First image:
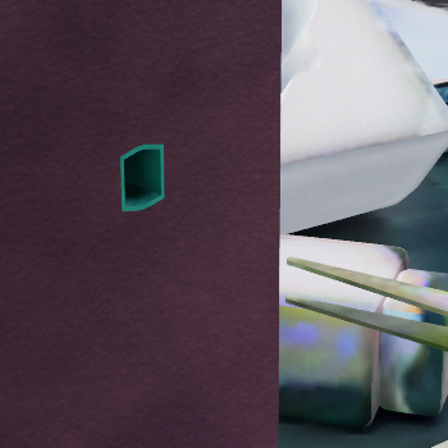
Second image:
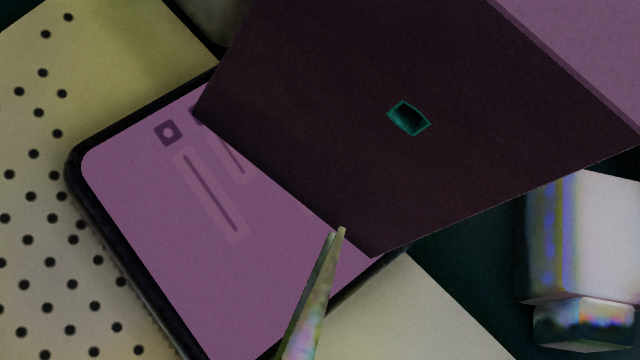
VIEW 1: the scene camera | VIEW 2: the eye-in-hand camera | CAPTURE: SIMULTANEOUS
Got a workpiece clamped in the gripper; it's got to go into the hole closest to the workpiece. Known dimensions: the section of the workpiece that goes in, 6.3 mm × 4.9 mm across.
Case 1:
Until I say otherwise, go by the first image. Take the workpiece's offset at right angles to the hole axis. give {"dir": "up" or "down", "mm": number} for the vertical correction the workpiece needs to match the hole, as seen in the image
{"dir": "up", "mm": 5.7}

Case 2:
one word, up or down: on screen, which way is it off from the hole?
down

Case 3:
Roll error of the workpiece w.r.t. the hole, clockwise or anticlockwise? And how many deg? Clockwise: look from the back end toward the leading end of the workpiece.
0 degrees

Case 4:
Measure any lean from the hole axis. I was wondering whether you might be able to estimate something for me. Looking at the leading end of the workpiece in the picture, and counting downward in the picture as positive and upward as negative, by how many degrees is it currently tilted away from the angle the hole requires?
+6°

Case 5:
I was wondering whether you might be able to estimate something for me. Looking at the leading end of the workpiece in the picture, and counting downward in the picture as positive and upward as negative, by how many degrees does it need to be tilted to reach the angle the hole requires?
-6°

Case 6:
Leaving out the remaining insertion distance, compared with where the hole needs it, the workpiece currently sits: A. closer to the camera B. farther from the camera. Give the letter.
B

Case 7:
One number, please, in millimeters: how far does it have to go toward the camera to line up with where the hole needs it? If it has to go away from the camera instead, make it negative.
+6.1 mm

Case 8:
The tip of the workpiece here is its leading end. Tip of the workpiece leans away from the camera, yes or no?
No

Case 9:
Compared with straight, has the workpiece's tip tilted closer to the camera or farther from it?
Closer to the camera.

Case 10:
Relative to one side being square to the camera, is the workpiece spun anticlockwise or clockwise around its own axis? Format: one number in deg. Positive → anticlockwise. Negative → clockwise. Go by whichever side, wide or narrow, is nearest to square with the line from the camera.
27
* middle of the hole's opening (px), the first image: (142, 177)
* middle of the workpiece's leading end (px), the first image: (287, 279)
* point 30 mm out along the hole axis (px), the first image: (301, 235)
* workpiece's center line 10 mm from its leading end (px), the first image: (356, 297)
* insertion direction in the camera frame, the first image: [-0.73, -0.24, 0.64]
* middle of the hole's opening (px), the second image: (408, 118)
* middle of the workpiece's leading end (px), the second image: (337, 229)
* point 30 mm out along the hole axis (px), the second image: (331, 231)
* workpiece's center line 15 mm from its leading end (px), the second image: (313, 300)
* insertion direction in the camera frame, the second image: [0.53, -0.73, 0.43]
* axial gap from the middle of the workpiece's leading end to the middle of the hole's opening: 25.3 mm
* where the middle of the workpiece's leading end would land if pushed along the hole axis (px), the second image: (399, 138)
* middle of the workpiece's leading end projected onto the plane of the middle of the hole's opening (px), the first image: (157, 227)

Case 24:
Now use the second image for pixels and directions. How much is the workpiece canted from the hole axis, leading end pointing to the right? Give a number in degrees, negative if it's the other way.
-15

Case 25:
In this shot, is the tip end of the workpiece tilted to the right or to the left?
It's tilted to the left.

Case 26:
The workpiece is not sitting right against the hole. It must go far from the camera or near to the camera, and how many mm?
Near to the camera, by 8.3 mm.
